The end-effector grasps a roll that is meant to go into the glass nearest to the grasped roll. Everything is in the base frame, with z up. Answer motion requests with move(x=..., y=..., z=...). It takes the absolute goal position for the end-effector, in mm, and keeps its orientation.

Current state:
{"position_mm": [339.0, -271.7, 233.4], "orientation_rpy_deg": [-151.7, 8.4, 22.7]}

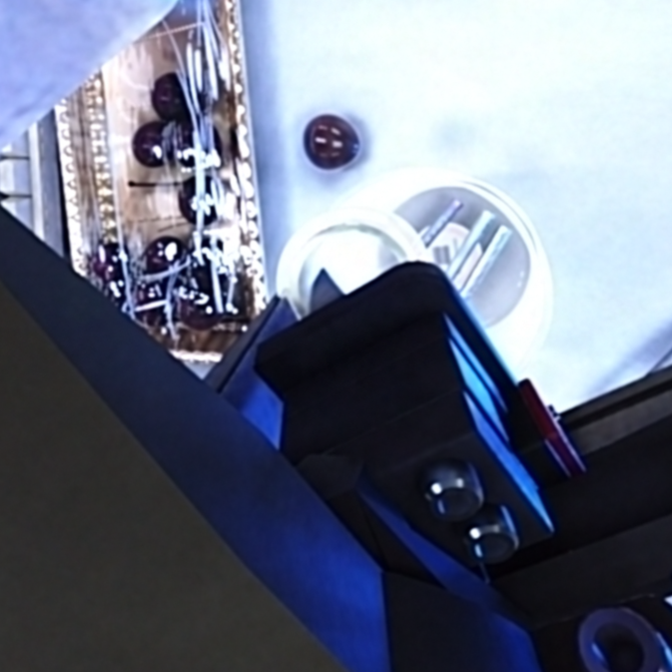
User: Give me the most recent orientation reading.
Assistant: [-151.7, 8.4, 22.7]
